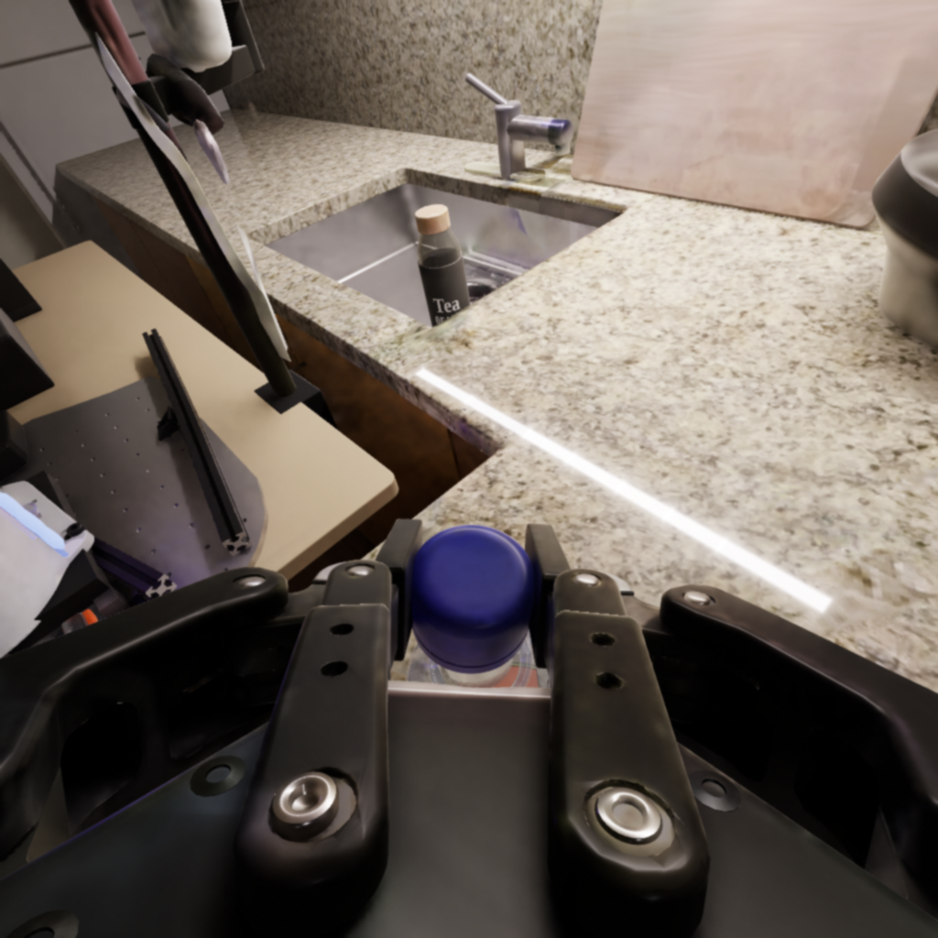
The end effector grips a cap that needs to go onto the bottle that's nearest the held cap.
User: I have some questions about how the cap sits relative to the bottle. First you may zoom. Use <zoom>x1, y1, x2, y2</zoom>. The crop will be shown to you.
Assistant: <zoom>360, 560, 550, 750</zoom>
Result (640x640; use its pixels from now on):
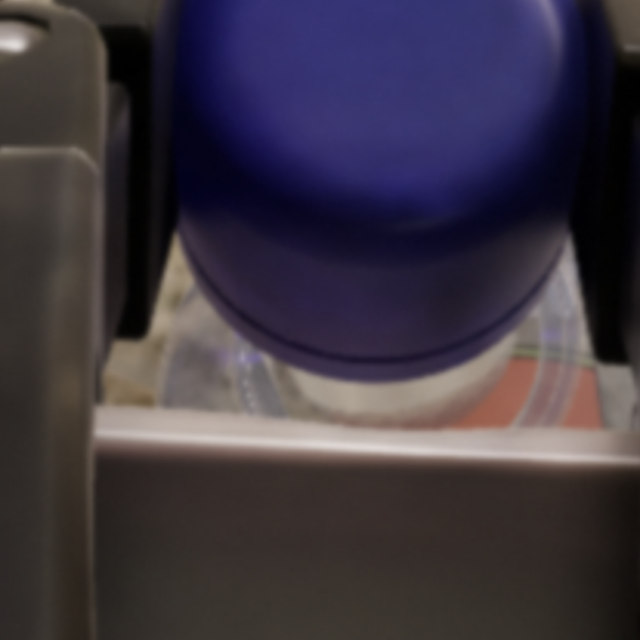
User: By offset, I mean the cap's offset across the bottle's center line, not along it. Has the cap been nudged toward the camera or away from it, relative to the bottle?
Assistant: Toward it
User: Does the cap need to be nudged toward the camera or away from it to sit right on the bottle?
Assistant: Away from it
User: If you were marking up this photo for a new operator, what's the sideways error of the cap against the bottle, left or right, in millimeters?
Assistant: Right, 1.2 mm
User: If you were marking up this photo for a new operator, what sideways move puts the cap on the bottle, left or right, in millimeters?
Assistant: Left, 1.2 mm
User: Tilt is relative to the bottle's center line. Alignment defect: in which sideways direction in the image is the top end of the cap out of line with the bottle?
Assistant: Right
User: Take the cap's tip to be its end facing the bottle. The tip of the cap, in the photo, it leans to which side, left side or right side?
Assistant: left
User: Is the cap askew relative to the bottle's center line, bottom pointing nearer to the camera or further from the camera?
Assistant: further
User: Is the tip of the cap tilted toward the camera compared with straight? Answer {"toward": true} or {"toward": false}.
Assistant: {"toward": false}
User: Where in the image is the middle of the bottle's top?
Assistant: (374, 241)
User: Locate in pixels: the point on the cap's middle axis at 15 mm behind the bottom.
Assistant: (377, 89)
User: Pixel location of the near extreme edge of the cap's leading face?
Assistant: (430, 378)
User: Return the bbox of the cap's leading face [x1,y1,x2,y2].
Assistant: [173, 18, 571, 384]
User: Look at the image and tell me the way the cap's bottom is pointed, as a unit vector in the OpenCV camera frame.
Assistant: [-0.02, 0.68, 0.73]
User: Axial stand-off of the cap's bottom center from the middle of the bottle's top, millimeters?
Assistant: 13.8 mm
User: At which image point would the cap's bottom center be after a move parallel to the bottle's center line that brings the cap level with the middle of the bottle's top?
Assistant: (396, 265)
